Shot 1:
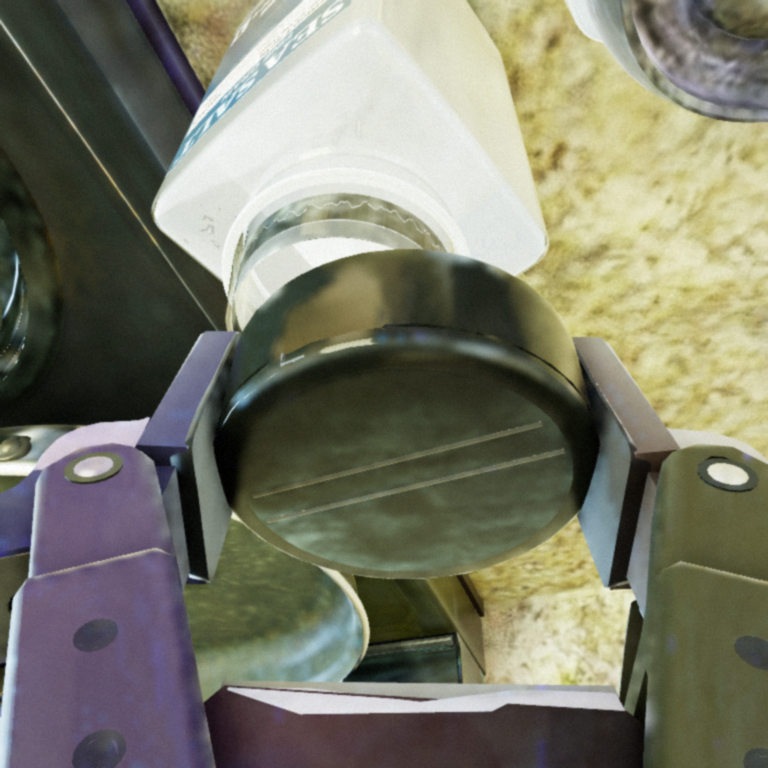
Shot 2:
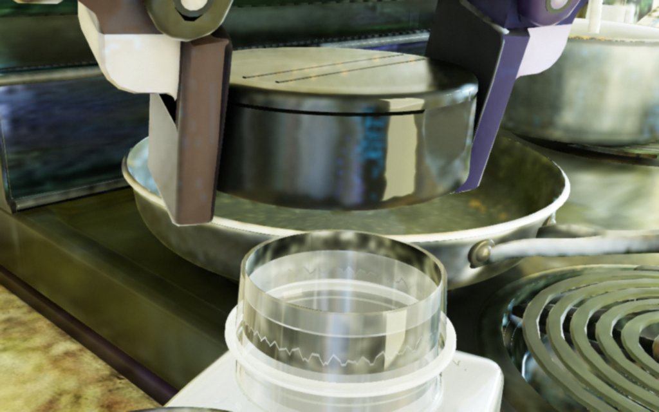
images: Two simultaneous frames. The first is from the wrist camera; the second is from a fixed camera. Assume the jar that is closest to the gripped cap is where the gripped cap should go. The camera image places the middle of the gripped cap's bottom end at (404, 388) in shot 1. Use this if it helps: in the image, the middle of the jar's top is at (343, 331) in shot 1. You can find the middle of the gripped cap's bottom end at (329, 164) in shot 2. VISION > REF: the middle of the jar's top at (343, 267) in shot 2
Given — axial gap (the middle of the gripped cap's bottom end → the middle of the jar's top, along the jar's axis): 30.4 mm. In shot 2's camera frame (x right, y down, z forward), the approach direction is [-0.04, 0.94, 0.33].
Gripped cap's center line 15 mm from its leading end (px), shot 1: (405, 461)
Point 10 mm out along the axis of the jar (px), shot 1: (340, 364)
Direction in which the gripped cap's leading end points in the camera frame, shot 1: [0.01, -0.71, 0.70]
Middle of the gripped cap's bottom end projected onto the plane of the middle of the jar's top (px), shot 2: (323, 302)
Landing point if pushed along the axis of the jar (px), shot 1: (404, 275)
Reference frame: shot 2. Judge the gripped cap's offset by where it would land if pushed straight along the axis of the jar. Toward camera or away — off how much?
18.5 mm toward the camera.
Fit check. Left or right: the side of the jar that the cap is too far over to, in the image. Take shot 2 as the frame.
Left
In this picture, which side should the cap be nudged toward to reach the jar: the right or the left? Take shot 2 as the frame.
It should be nudged toward the right.
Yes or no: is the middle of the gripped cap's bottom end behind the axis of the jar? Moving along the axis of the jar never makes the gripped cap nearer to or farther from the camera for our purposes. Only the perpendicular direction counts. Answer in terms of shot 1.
No
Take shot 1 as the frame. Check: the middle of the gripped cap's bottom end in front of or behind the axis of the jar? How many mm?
In front, 15.1 mm
